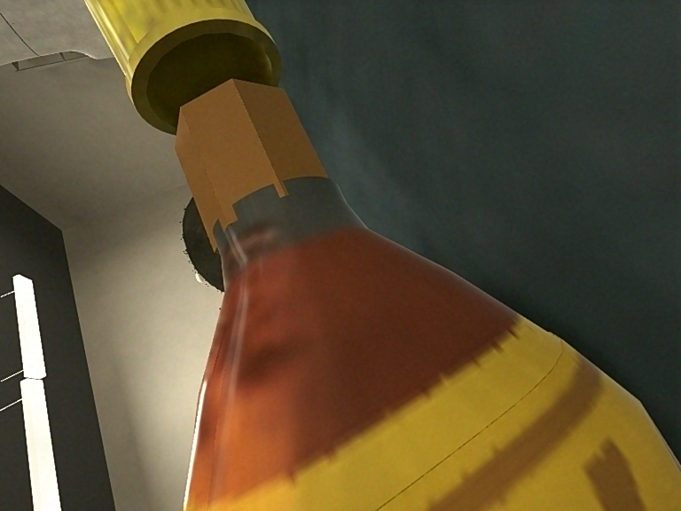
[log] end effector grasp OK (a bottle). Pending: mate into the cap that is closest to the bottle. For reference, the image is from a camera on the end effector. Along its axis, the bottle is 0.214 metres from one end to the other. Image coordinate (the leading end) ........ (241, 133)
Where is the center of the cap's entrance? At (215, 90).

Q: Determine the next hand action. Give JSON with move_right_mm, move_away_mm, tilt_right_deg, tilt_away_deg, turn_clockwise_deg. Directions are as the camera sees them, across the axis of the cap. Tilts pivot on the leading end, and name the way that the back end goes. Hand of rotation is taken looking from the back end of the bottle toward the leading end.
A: {"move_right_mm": -0.3, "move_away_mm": 3.2, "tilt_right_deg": 4, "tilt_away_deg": 11, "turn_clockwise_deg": 0}
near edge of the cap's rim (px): (187, 39)
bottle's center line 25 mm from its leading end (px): (286, 236)
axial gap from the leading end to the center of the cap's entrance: 13.0 mm
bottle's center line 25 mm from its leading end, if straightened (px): (297, 236)
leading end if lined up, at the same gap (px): (243, 141)
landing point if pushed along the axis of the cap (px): (211, 79)
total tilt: 12°
